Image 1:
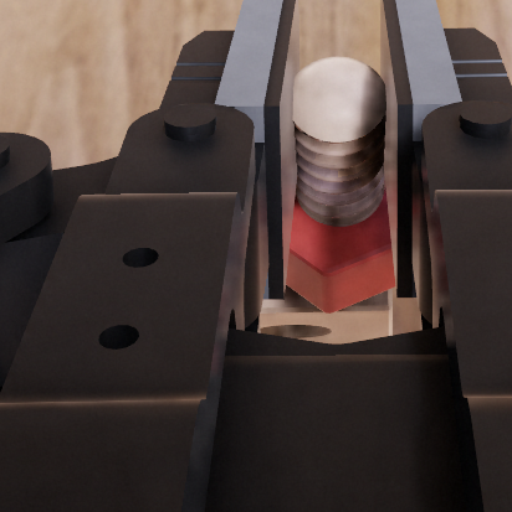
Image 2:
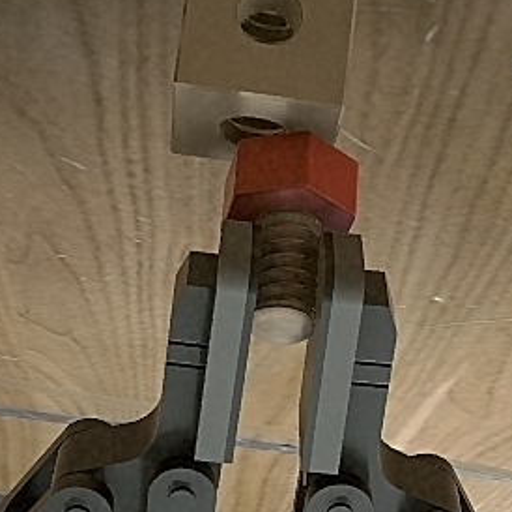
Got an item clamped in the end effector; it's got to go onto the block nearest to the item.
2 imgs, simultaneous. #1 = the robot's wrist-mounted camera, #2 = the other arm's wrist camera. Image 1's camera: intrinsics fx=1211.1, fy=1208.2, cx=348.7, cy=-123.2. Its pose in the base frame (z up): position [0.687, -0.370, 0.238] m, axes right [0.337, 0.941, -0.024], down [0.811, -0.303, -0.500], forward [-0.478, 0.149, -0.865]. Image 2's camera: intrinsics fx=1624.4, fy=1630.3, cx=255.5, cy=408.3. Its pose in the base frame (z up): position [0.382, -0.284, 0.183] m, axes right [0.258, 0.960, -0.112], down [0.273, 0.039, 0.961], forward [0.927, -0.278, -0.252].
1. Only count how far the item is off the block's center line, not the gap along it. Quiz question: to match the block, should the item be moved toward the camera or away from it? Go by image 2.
Toward it
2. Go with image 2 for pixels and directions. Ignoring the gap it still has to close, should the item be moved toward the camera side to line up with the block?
Yes
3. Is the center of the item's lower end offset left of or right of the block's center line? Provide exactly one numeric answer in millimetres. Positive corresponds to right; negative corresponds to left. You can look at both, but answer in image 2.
7.6
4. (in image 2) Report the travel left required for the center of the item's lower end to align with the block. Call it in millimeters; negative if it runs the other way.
7.6
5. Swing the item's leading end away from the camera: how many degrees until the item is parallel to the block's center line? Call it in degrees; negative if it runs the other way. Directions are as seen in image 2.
-14
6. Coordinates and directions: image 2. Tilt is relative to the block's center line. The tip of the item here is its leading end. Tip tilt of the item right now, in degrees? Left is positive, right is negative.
+2°
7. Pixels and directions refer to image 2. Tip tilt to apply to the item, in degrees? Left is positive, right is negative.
-2°
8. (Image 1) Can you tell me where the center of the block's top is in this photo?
[286, 205]
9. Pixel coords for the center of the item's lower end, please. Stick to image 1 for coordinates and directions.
[339, 229]
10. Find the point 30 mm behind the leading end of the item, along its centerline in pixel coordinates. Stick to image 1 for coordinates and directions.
[337, 111]
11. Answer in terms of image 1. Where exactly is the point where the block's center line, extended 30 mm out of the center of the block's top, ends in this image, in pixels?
[270, 140]
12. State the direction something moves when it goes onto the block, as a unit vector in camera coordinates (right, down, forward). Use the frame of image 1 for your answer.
[0.02, 0.50, 0.87]
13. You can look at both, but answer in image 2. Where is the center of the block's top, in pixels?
[253, 132]
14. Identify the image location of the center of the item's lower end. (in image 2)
[291, 170]
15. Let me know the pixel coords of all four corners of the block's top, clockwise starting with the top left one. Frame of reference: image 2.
[171, 85], [346, 108], [327, 176], [169, 155]
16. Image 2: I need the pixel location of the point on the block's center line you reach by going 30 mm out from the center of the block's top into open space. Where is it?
[234, 291]
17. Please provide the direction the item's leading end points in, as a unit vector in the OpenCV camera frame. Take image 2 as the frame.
[0.07, -0.88, 0.47]
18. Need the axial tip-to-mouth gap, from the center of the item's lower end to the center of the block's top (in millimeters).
4.2 mm
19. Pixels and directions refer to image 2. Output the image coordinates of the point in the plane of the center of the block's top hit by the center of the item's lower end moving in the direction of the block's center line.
[293, 149]
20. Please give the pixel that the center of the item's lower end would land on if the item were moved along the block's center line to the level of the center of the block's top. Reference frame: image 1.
[340, 236]
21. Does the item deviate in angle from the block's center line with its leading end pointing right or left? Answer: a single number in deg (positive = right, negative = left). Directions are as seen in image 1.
-1
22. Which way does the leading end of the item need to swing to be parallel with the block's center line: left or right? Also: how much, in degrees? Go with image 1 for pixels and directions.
right, 1°
